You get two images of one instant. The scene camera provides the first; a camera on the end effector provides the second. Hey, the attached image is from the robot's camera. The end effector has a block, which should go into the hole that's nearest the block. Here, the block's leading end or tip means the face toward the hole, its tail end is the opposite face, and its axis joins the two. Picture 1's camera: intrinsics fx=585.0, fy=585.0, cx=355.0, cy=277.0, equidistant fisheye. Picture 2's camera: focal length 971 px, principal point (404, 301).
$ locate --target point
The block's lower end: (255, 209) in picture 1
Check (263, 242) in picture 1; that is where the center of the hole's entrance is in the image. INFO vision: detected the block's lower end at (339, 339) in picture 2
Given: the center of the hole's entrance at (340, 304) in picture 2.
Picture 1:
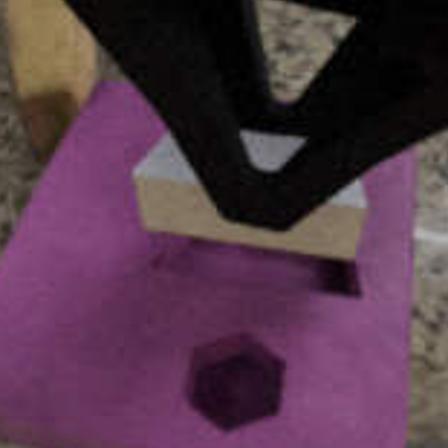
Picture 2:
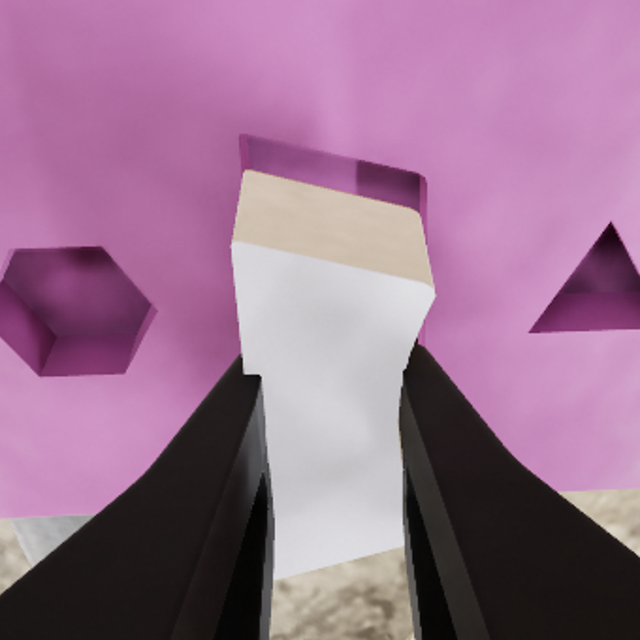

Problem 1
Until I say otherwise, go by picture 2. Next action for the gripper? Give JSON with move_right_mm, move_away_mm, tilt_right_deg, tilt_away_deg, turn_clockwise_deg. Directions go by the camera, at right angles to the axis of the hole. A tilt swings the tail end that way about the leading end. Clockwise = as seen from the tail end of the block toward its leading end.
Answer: {"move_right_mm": 0.2, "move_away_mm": 2.1, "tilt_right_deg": 0, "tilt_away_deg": 0, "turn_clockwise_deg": 0}
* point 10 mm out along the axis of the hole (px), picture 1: (264, 216)
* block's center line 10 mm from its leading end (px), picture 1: (255, 179)
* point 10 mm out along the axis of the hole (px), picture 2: (341, 343)
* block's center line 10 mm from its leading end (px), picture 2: (340, 385)
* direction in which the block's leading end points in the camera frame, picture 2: [-0.07, -0.52, 0.85]
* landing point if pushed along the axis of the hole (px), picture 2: (338, 291)
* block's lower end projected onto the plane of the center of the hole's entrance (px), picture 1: (254, 241)
